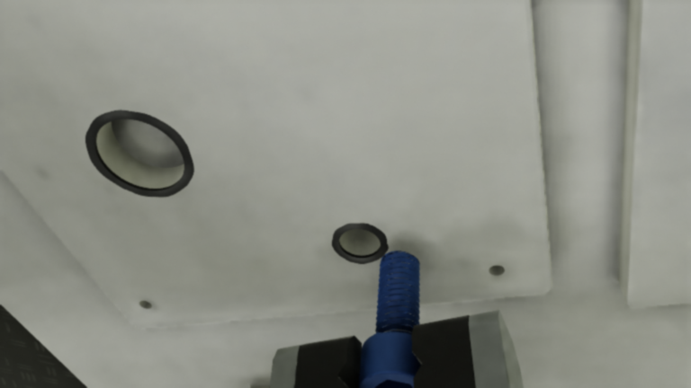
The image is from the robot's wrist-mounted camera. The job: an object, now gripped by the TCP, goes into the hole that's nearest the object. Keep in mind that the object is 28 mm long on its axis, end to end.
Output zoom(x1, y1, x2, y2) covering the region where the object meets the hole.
zoom(280, 118, 550, 388)
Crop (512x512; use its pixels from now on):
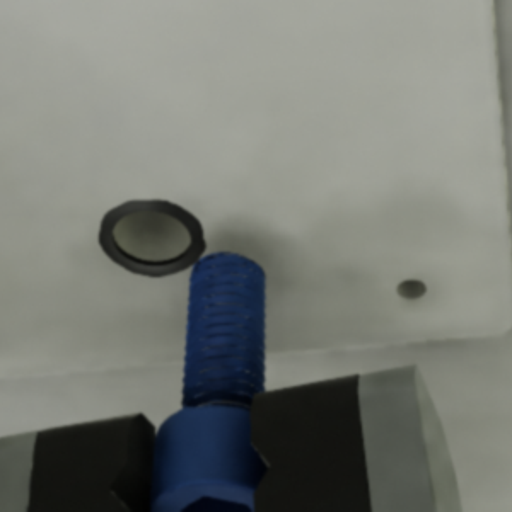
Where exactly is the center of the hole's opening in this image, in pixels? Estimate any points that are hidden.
(151, 239)
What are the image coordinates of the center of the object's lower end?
(227, 273)
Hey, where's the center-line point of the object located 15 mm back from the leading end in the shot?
(223, 392)
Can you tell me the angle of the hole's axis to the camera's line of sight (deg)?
47°
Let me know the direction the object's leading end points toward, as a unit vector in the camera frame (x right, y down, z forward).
[0.10, -0.70, 0.70]
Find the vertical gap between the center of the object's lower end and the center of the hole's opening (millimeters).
7 mm
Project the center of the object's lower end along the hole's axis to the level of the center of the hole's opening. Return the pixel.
(230, 229)
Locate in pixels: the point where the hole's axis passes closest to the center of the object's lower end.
(145, 282)
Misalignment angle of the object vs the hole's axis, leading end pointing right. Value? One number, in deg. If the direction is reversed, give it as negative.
-1
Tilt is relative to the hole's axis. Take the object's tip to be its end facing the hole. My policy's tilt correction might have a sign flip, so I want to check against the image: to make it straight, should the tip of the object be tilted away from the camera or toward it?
The tip should be tilted away from the camera.
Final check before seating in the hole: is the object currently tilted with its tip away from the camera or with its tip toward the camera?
It is tilted with its tip 4° toward the camera.
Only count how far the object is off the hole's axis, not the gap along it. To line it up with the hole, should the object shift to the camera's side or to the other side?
the other side
